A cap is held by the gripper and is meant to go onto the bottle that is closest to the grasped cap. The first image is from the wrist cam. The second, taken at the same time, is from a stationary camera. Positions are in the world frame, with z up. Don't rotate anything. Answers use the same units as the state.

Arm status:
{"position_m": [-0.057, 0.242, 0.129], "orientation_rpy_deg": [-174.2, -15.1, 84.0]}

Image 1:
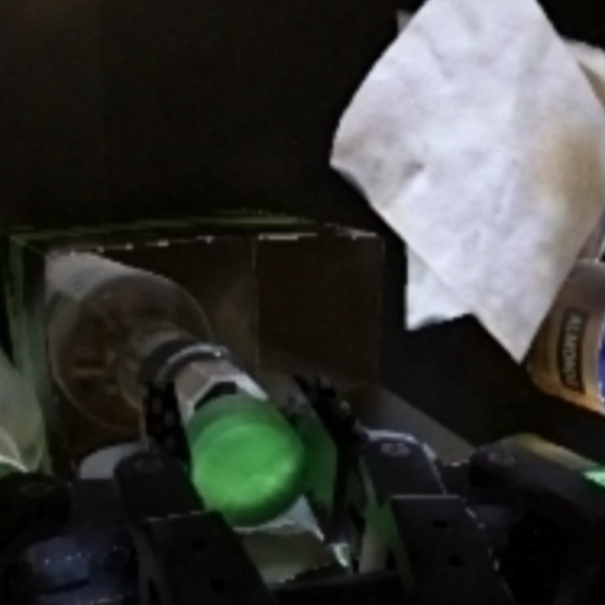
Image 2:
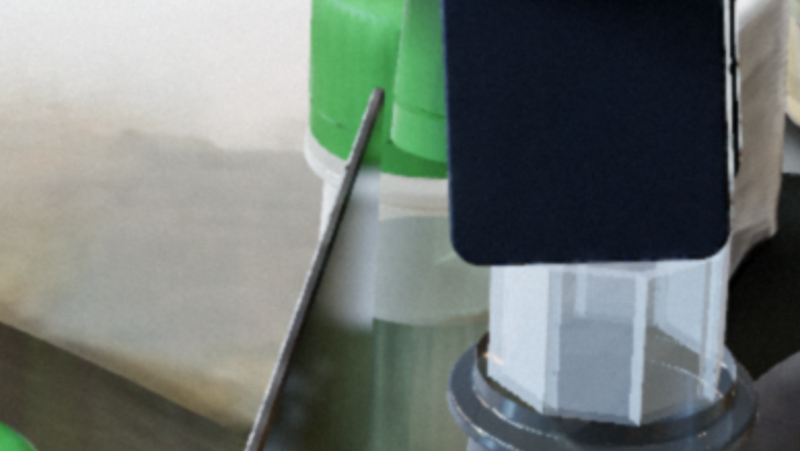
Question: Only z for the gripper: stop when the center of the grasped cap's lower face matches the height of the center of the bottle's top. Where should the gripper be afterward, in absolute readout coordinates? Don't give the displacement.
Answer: [-0.057, 0.242, 0.123]
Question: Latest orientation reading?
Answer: [-174.2, -15.1, 84.0]
